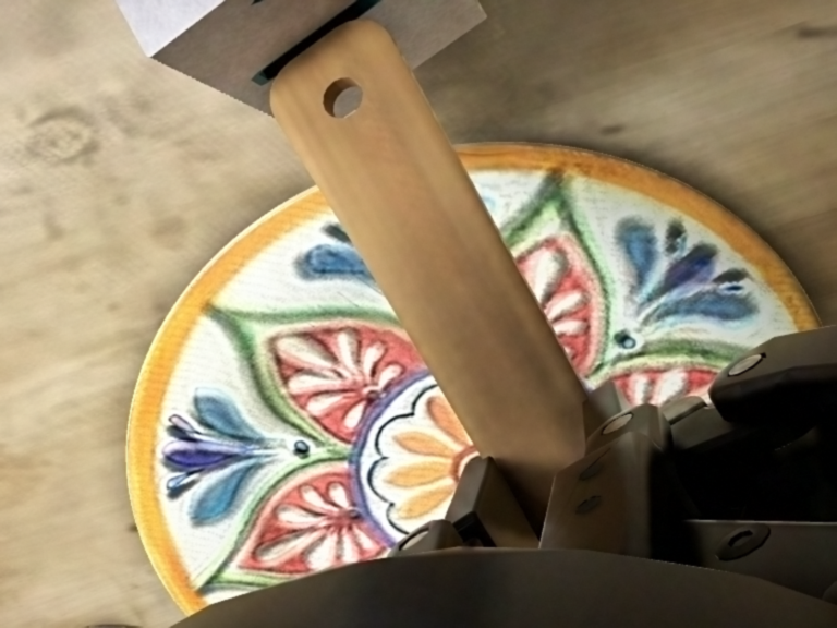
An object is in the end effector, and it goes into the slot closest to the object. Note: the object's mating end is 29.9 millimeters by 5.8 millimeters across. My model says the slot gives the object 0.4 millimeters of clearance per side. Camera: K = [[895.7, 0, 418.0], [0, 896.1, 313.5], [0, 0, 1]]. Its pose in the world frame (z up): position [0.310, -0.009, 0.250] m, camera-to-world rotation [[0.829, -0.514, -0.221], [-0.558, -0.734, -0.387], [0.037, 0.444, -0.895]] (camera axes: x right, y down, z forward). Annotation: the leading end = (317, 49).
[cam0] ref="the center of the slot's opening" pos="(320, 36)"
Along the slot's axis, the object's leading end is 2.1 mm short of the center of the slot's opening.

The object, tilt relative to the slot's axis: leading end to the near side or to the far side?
far side

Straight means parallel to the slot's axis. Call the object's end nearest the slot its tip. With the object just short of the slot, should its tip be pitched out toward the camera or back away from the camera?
Out toward the camera

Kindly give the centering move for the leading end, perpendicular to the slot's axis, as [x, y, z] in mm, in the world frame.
[1.9, -0.1, -0.3]

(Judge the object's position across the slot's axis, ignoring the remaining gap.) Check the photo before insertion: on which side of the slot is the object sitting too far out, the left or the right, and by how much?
The left, 2 mm

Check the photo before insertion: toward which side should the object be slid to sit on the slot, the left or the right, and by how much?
The right, 2 mm

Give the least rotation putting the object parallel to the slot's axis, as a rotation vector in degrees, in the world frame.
[7, 0, 0]

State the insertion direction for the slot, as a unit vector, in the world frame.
[0.00, 0.86, -0.51]

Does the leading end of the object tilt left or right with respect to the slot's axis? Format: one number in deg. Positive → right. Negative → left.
1

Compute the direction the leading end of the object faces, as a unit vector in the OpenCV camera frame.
[-0.47, -0.85, 0.23]

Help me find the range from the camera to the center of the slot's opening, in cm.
20.2 cm

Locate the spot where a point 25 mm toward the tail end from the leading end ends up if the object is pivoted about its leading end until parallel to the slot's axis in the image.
(375, 147)

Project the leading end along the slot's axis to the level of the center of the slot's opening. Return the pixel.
(312, 41)
